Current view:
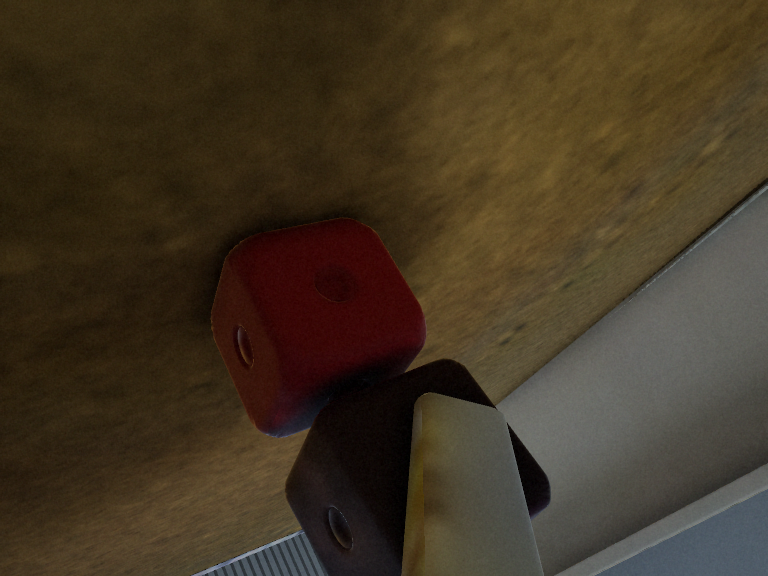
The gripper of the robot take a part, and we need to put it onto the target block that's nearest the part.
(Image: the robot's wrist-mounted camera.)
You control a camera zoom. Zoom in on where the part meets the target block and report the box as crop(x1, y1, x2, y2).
crop(200, 200, 540, 540)
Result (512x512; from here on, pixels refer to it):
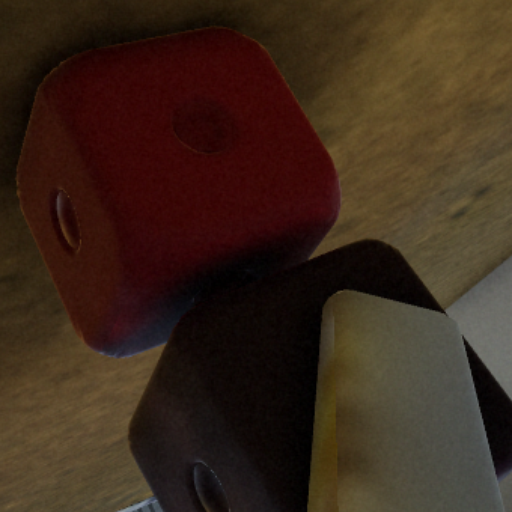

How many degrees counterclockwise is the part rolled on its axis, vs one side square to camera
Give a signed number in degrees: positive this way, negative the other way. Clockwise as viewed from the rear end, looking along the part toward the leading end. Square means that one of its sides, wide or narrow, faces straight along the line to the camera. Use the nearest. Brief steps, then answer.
Across its leading end, its midline runs from (142,375) to (339,288)
Square to the camera, that would run from (144,398) to (348,261)
So it's rolled about 31° clockwise
So: -31

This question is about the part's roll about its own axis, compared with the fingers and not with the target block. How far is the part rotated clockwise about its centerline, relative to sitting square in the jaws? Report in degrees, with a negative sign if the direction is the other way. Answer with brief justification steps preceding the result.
Across its leading end, its midline runs from (142,375) to (339,288)
Square in the fingers, that would run from (143,374) to (339,289)
So it's rolled about 1° counterclockwise
So: -1

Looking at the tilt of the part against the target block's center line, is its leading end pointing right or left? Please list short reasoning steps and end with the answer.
Leading end at (247,329)
10 mm back along its center line: (285,388)
If it were straight, that would be at (280,392)
The difference has a component of 6.5 px right
At about 7.31 px/mm, that's 6.5 / 7.31 = 0.9 mm
Its rear end leans asin(0.9 / 10) = 5° that way, so its leading end points left
So: Left

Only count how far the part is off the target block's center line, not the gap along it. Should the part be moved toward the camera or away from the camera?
toward the camera

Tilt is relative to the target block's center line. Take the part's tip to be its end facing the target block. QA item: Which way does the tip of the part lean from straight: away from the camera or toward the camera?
The tip leans 3° away from the camera.

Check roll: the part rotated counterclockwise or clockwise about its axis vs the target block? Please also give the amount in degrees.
1° clockwise

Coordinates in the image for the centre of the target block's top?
(223,289)

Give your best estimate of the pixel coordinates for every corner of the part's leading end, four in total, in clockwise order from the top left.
(174,307), (383,222), (302,345), (116,432)

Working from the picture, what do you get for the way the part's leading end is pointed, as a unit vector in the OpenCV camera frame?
[-0.53, -0.73, 0.43]

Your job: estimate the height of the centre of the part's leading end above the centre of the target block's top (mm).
4.6

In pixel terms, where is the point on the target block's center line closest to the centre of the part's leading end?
(238,318)

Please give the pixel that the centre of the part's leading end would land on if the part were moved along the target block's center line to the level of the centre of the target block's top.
(233,301)
